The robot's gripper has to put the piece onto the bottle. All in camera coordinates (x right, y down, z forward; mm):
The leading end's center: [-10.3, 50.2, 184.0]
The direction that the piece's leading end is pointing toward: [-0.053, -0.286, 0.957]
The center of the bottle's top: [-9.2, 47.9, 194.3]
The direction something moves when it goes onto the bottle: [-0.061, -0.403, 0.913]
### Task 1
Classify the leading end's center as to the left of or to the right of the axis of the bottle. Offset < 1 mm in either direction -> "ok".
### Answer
Left
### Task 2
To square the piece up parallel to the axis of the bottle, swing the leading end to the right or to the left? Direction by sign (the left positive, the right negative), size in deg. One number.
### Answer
0
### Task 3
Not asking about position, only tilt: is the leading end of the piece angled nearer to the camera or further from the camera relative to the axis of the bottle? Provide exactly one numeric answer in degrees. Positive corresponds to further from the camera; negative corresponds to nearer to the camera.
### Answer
7
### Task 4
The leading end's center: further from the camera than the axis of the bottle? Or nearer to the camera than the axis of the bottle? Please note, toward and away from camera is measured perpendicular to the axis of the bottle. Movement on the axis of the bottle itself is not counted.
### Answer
Nearer
